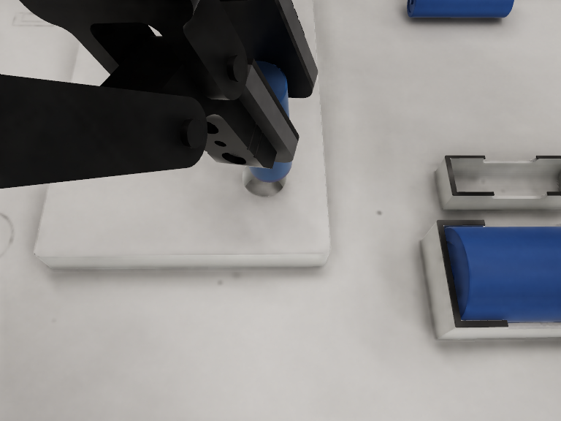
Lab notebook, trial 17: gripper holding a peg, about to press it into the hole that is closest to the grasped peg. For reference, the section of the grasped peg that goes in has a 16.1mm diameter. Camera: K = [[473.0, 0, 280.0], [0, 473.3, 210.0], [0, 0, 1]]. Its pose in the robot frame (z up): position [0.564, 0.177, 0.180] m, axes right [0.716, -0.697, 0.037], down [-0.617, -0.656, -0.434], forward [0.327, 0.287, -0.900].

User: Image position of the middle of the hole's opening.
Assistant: (264, 177)
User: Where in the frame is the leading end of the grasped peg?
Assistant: (270, 162)
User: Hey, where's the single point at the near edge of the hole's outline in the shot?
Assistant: (263, 196)
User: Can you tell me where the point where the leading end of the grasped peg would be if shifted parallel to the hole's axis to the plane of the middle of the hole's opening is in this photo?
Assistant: (269, 179)
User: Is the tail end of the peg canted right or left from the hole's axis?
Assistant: Left
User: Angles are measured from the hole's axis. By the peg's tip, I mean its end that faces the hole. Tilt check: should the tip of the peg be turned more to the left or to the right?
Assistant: left
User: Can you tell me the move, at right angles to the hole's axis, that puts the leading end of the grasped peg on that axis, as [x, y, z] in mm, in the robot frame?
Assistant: [-0.9, 2.2, 0.0]
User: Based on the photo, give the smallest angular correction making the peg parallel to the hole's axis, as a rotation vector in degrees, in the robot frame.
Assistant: [-1, 9, 0]
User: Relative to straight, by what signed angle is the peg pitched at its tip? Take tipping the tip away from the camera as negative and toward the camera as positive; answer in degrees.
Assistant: -7°
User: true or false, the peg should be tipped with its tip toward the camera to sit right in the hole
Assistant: true
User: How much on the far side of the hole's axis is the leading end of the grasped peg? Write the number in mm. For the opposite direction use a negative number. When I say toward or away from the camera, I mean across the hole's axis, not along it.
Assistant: -1
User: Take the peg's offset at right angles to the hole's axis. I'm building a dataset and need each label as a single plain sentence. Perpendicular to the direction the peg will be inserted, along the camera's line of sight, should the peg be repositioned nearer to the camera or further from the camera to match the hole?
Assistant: It should be repositioned further from the camera.
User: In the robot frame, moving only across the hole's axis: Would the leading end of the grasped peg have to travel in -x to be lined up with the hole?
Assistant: Yes
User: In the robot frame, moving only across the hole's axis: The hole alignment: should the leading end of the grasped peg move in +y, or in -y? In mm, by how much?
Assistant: +y, 2 mm
